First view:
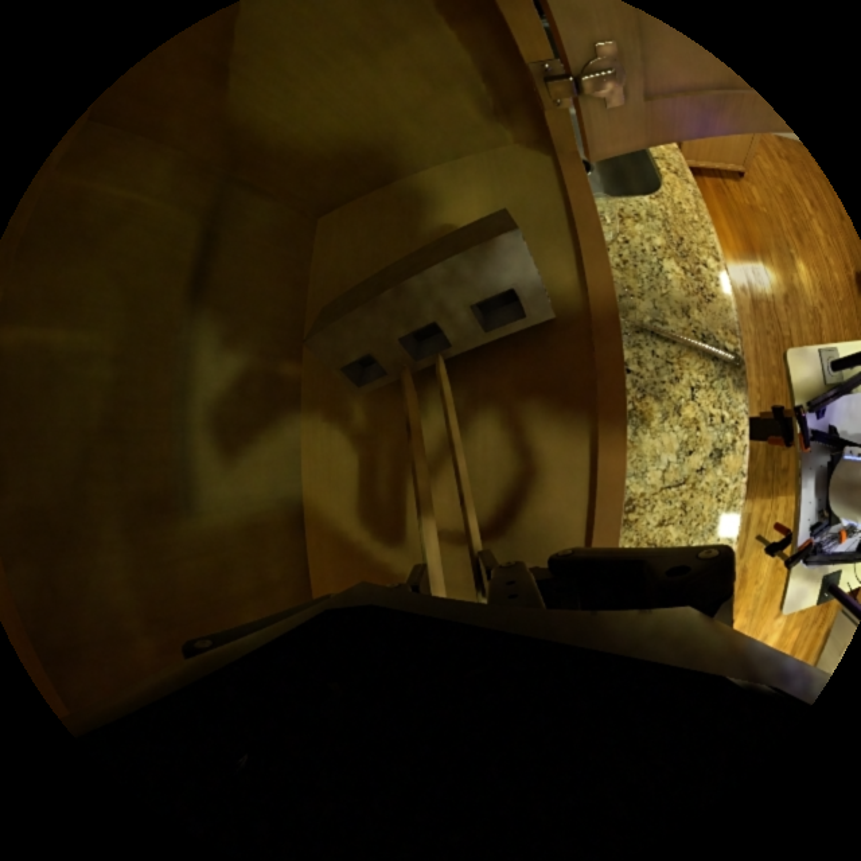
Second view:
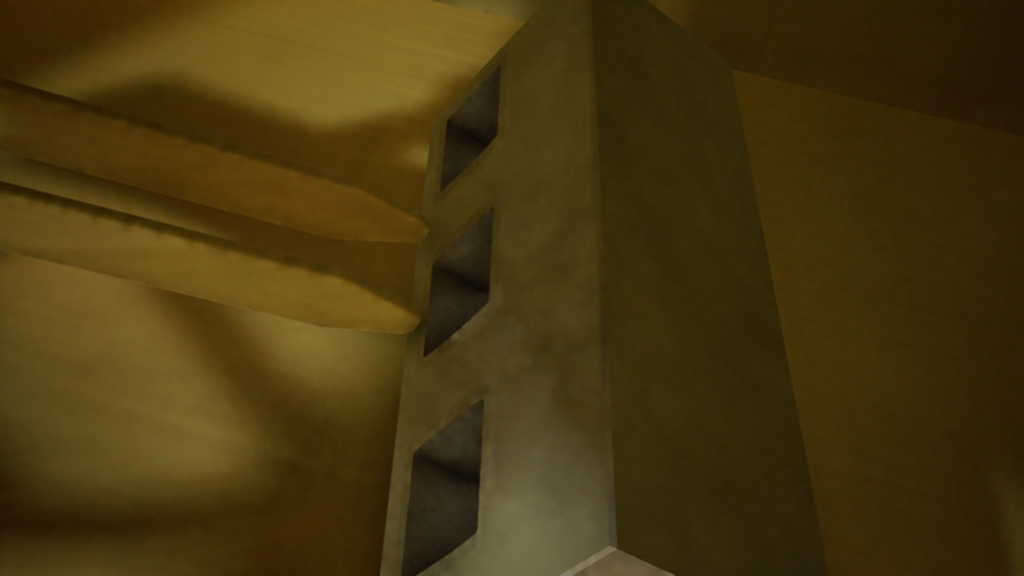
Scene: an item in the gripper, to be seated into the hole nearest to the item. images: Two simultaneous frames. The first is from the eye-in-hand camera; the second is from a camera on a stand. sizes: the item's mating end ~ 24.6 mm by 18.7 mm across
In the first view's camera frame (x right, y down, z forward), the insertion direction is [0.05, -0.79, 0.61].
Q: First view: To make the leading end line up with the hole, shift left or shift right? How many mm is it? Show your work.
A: Leading end at (422, 361), hole at (424, 342)
Gap along the axis ≈ 2.1 mm
Pushed straight in, it lands at (422, 359)
Its miss has a component of 0.5 px left
Scale that way ≈ 1.67 px/mm
Offset = 0.5 / 1.67 = 0.3 mm
Final answer: right, 0.3 mm
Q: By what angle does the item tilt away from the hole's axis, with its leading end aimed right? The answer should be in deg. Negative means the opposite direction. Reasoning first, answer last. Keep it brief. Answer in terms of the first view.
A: Leading end at (422, 361)
50 mm back along its center line: (434, 434)
If it were straight, that would be at (415, 426)
The difference has a component of 19.7 px right
At about 1.93 px/mm, that's 19.7 / 1.93 = 10.2 mm
Its tail end leans asin(10.2 / 50) = 12° that way, so its leading end points left
Final answer: -12
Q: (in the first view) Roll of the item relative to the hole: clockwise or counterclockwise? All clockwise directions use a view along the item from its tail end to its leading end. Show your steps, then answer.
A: Across its leading end, its midline runs from (404, 368) to (441, 355)
Matched to the hole, that would run from (405, 369) to (439, 353)
So it's rolled about 9° clockwise
Final answer: clockwise
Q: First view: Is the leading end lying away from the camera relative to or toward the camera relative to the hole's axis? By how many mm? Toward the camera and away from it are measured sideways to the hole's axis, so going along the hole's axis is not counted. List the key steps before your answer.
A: The first view: leading end at (422, 361), hole at (424, 342)
The second view: leading end at (421, 275), hole at (458, 281)
Let g be the gap along the axis, d the offset away from the first view's camera, and s the offset to the right in the first view
s ≈ -0.3 mm
In the first view it looks 11.8 mm out along the axis: 0.6 g + 0.8 d = 11.8
In the second view it looks 7.1 mm out along the axis: 0.92 g + 0.39 d - 0.09 s = 7.1
Solving: g = 2.1 mm, d = 13.2 mm
Final answer: away, 13.2 mm
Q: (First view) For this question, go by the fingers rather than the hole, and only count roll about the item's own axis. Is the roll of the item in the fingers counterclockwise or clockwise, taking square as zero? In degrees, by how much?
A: counterclockwise, 14°
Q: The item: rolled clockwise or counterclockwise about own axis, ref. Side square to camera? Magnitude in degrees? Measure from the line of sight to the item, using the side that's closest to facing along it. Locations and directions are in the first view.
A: counterclockwise, 16°
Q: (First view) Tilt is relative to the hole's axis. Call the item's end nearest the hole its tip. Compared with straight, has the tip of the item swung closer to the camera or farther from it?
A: closer
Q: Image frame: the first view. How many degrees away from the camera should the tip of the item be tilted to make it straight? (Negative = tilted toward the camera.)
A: 9°
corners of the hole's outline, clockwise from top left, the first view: (396, 339), (435, 320), (453, 346), (415, 362)
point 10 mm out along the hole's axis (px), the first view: (423, 353)
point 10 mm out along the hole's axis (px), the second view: (415, 257)
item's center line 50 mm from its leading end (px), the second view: (169, 209)
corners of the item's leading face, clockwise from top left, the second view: (432, 216), (423, 318), (411, 335), (420, 235)
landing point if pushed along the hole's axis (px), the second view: (430, 280)
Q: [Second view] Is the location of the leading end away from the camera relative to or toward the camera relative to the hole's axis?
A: away
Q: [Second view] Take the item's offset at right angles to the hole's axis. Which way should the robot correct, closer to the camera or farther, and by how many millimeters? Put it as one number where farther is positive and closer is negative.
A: -12.9 mm
